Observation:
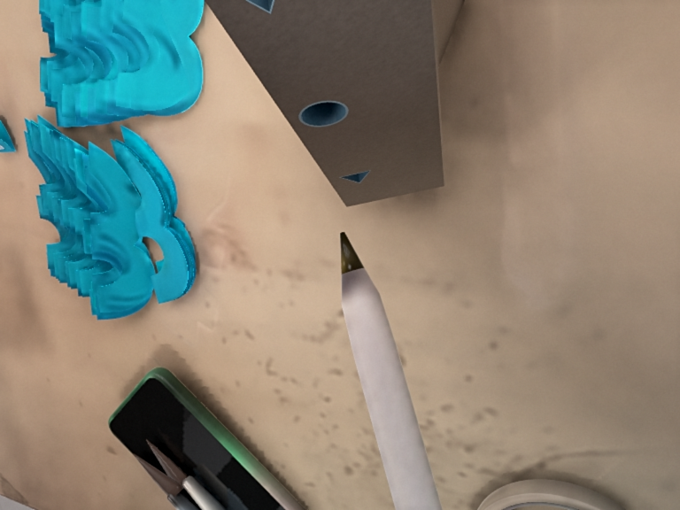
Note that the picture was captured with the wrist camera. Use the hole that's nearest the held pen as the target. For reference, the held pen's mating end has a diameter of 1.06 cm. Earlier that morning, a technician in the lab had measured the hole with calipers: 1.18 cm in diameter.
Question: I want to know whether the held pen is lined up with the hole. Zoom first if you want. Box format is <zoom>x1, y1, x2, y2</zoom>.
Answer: <zoom>140, 30, 510, 400</zoom>
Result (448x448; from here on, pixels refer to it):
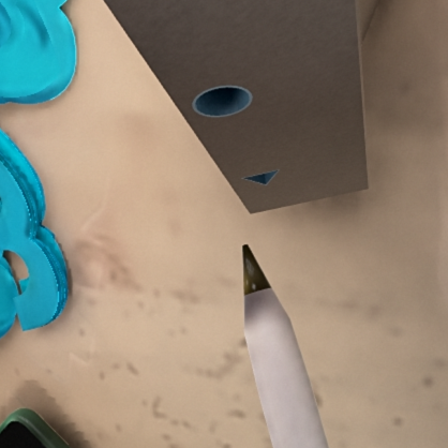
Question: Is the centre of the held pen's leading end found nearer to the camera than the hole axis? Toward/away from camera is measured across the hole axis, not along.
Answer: No
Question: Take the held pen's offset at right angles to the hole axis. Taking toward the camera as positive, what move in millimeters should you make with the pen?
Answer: 1.6 mm
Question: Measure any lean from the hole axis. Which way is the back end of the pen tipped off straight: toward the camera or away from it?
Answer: The back end is tipped away from the camera.
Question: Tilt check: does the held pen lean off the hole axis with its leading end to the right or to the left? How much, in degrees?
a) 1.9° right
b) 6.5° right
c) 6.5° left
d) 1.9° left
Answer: c
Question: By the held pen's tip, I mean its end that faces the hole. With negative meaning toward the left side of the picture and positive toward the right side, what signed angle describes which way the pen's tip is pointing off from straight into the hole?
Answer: -6.5°
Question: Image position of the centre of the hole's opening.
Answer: (222, 102)
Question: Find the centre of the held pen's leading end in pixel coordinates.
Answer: (244, 244)
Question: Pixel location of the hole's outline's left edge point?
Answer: (194, 106)
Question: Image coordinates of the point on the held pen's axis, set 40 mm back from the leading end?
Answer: (299, 439)
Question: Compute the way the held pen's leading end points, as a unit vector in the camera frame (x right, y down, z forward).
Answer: [-0.27, -0.96, 0.08]
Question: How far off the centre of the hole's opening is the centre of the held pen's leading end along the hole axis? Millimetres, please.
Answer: 31.2 mm
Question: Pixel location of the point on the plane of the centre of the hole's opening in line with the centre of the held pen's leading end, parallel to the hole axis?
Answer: (222, 105)
